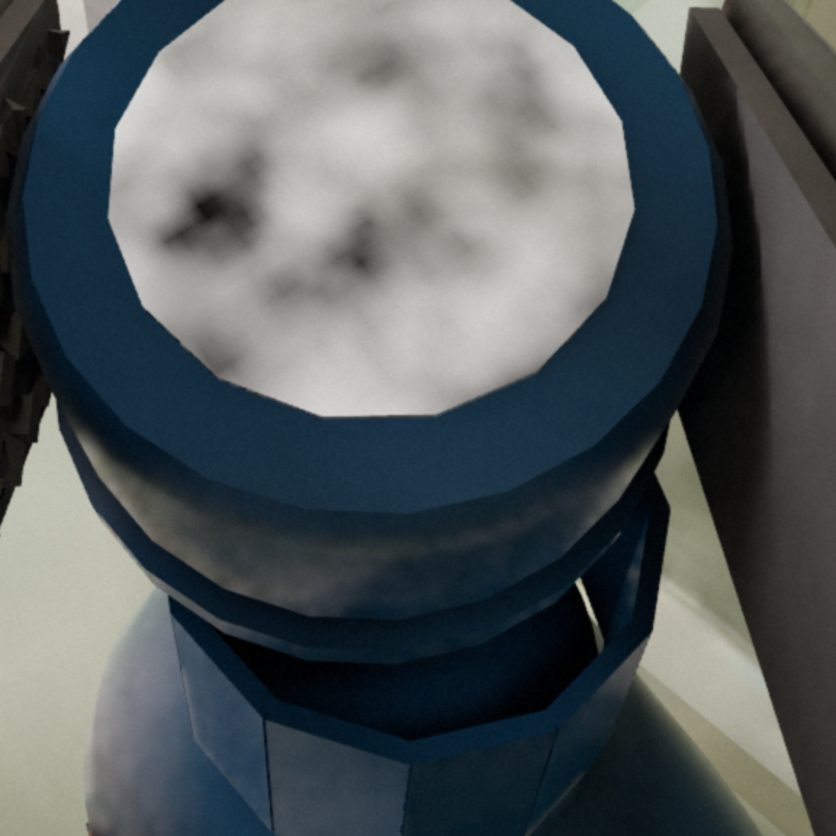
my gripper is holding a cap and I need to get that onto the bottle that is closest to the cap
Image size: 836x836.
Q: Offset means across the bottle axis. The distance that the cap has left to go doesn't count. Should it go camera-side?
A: Yes.
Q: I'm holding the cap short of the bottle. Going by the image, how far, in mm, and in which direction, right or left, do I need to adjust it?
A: 4 mm, right
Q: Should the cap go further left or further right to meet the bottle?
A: right
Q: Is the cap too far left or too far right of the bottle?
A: left
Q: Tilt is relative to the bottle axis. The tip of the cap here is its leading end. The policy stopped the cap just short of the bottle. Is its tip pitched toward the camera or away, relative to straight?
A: Its tip is pitched away from the camera.
